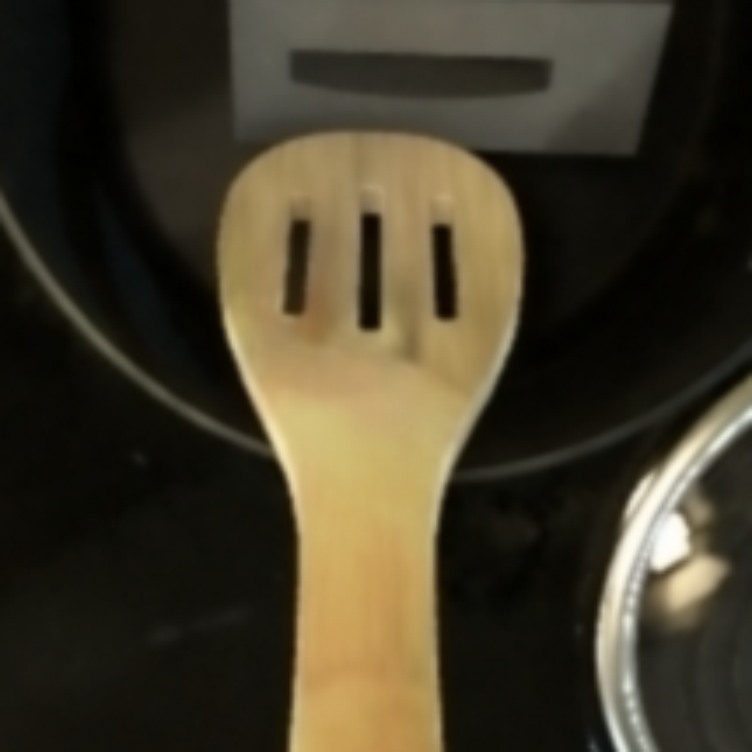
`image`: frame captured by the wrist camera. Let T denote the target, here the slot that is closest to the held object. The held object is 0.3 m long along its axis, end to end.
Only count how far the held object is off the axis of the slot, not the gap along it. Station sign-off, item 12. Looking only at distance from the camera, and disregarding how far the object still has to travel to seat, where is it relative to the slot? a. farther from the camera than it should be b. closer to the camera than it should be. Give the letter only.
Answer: a
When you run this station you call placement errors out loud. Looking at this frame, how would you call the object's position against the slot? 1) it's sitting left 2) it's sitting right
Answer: 1
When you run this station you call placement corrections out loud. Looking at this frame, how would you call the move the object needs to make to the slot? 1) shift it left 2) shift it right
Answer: 2
